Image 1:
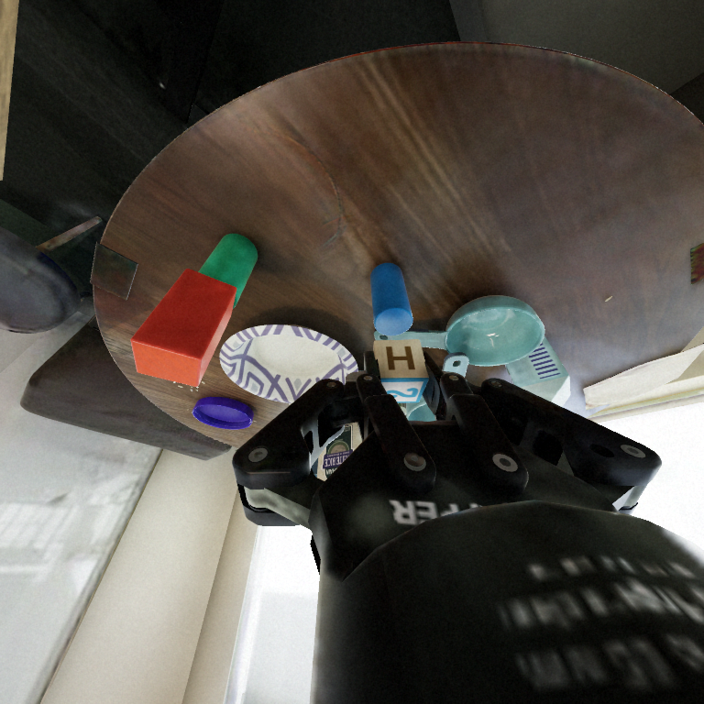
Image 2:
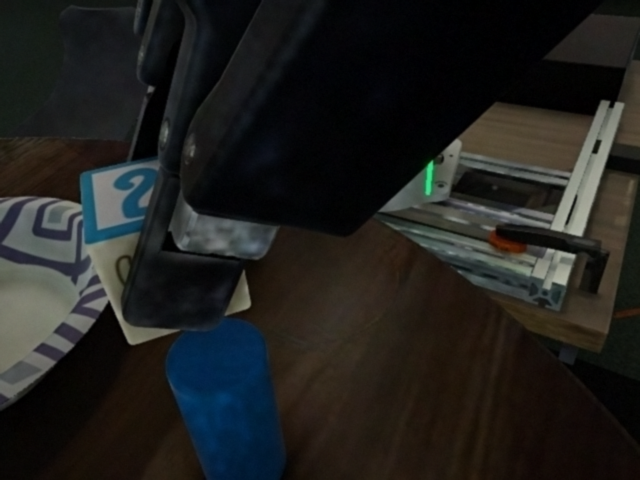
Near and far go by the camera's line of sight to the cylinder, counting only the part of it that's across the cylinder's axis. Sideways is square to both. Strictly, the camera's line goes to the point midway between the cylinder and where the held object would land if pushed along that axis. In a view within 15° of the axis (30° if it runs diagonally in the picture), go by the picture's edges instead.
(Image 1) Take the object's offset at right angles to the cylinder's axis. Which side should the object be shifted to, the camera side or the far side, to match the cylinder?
The camera side, 3.3 mm.

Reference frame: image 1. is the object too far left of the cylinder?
yes
